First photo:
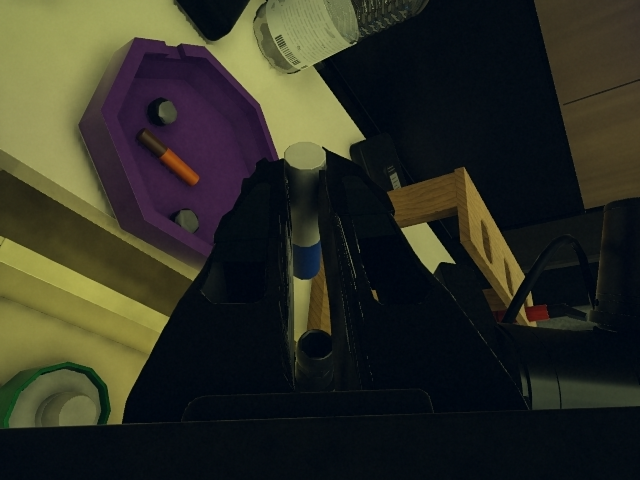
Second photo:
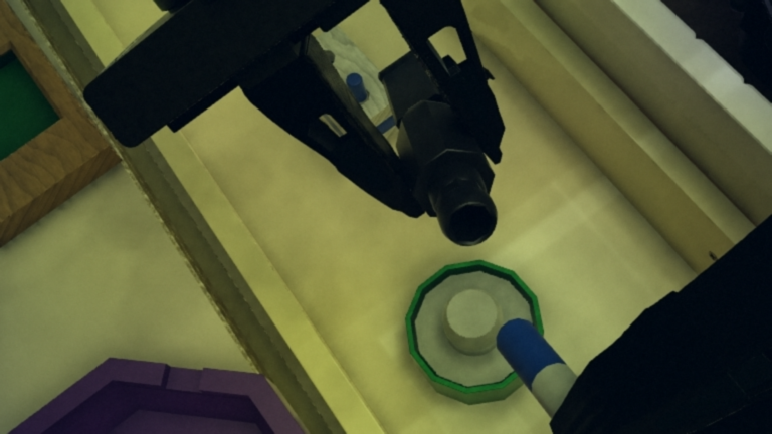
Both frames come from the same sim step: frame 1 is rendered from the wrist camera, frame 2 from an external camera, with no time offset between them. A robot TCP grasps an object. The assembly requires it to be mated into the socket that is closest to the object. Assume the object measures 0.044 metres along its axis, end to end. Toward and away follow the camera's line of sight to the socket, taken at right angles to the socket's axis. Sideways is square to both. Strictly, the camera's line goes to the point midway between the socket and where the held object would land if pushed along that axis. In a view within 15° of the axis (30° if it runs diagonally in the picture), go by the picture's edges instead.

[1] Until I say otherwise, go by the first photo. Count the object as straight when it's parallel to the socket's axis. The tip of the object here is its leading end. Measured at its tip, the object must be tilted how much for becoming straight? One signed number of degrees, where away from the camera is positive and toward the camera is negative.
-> -11.1°

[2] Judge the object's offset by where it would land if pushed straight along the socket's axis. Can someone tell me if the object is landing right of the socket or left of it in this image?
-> It's landing left of it.

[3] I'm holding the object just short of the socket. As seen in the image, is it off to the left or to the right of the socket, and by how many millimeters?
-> To the left, 4.7 mm

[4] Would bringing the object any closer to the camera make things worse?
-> No

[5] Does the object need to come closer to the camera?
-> Yes.

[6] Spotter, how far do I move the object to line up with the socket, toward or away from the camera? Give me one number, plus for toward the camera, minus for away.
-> +1.8 mm
